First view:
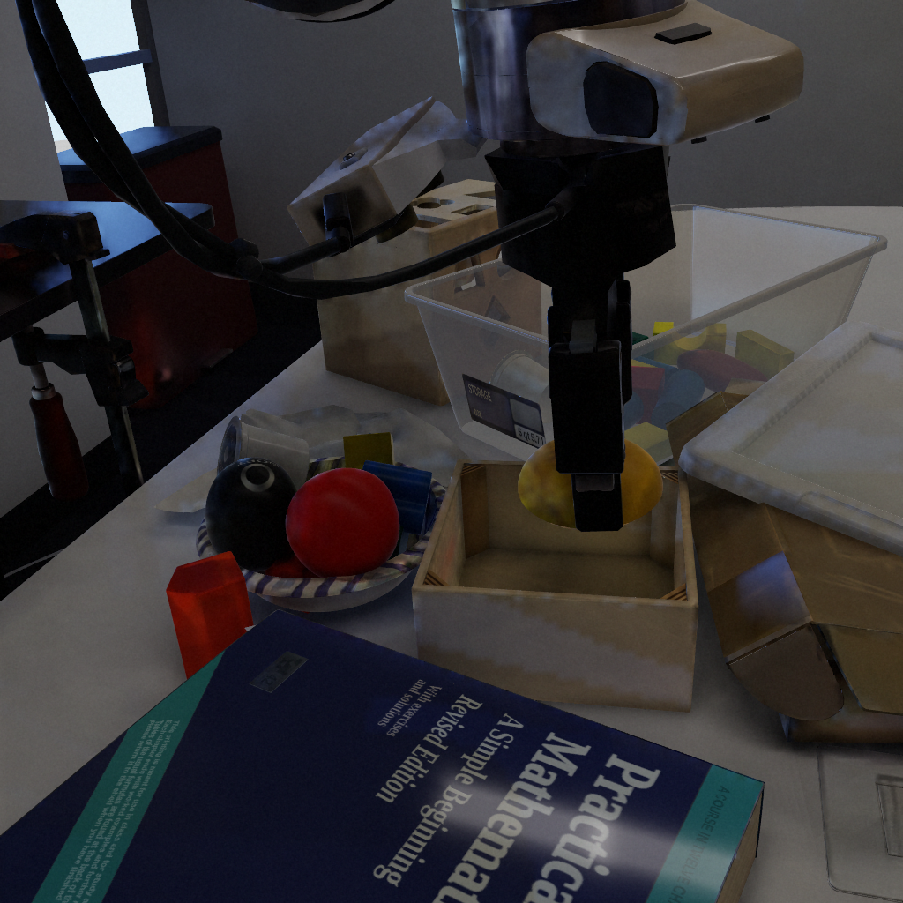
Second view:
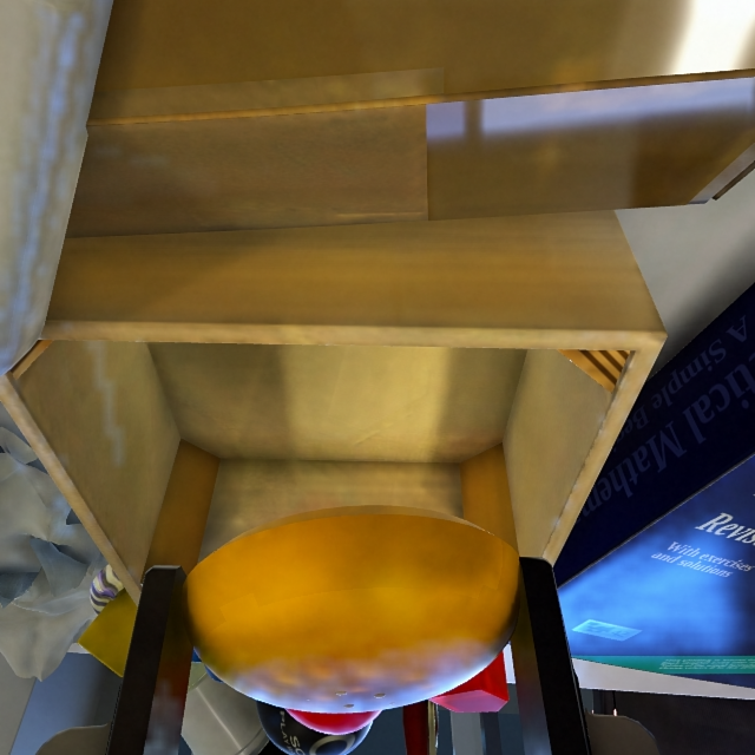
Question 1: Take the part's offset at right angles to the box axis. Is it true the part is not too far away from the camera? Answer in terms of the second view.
Yes

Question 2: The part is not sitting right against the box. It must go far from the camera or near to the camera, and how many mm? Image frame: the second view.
Far from the camera, by 16 mm.

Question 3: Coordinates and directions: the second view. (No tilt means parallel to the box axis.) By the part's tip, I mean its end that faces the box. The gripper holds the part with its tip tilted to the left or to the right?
The tip is tilted to the left.

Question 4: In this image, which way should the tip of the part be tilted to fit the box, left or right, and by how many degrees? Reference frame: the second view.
Right, 5 degrees

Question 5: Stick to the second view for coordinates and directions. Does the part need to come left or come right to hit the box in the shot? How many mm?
Left, 8 mm
